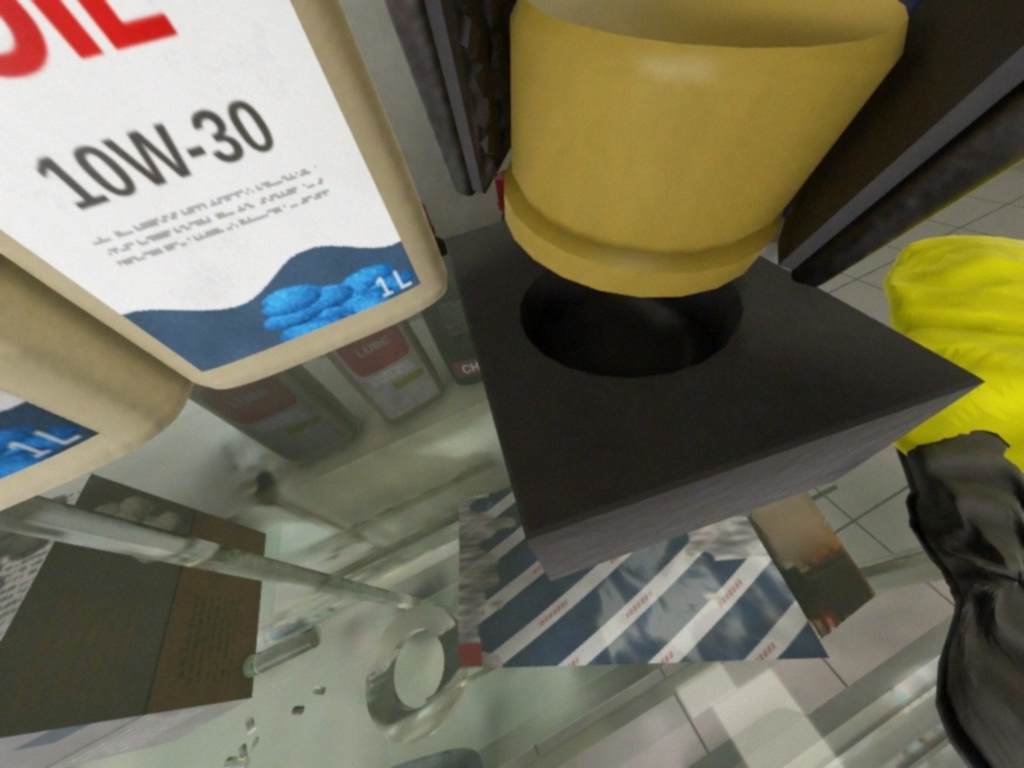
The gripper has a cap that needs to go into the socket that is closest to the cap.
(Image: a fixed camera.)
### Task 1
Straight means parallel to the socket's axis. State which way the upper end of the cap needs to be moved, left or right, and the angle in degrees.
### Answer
Left, 12 degrees
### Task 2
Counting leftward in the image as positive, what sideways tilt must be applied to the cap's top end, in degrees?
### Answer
12°
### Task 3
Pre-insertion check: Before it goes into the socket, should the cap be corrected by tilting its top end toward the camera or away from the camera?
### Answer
Its top end should be tilted 7° away from the camera.
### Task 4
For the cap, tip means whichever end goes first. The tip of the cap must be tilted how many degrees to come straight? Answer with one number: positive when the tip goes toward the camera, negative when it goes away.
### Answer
+7°
